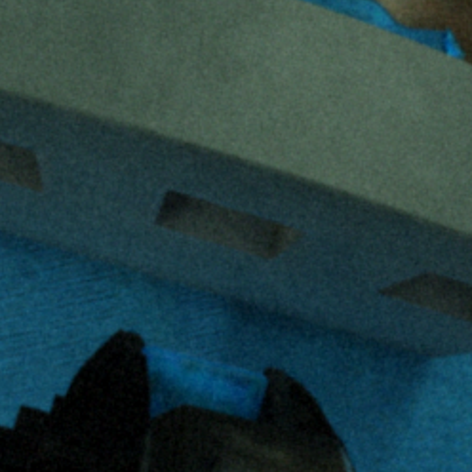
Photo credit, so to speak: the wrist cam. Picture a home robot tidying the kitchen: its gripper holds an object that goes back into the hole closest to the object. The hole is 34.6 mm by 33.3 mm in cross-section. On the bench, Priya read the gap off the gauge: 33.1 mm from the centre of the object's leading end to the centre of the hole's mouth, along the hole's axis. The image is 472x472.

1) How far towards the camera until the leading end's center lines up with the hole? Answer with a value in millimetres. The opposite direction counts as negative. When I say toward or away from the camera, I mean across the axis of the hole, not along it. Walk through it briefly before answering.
Leading end at (196, 357), hole at (224, 228)
Gap along the axis ≈ 33.1 mm
Pushed straight in, it lands at (233, 221)
Its miss has a component of 8.9 px nearer to the camera
Scale that way ≈ 1.15 px/mm
Offset = 8.9 / 1.15 = 7.7 mm
=> -7.7
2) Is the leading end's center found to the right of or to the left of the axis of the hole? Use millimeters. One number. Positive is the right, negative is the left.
1.6
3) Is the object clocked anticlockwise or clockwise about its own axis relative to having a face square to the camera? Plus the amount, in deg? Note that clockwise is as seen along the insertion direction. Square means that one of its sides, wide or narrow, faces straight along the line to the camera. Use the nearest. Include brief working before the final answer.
Across its leading end, its midline runs from (137, 341) to (254, 371)
Square to the camera, that would run from (137, 341) to (256, 372)
So it's rolled about 10° clockwise
=> Clockwise, 10°
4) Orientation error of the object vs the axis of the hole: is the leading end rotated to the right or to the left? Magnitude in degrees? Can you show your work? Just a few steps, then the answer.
Leading end at (196, 357)
10 mm back along its center line: (185, 399)
If it were straight, that would be at (185, 399)
The difference has a component of 0.3 px to the right
At about 4.41 px/mm, that's 0.3 / 4.41 = 0.1 mm
Its tail end leans asin(0.1 / 10) = 1° that way, so its leading end points to the left
=> Left, 1°
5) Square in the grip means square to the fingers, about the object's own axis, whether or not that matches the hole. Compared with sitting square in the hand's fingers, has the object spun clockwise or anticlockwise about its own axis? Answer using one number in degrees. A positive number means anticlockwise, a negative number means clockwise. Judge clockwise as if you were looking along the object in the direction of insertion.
-1
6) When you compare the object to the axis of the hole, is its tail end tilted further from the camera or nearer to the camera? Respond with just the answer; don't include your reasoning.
Further
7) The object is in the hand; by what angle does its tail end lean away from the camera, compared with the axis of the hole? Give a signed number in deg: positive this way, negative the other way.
6
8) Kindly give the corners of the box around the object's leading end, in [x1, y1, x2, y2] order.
[132, 339, 272, 377]
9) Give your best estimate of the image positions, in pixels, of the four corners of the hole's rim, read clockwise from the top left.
(167, 188), (308, 231), (271, 260), (153, 225)
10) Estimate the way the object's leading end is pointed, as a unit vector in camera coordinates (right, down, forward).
[0.26, -0.96, 0.08]
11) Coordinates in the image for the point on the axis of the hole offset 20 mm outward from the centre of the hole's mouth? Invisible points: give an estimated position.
(203, 305)
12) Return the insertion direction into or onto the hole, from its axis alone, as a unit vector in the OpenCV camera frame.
[0.27, -0.95, 0.18]
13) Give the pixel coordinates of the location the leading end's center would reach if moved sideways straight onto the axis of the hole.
(189, 358)
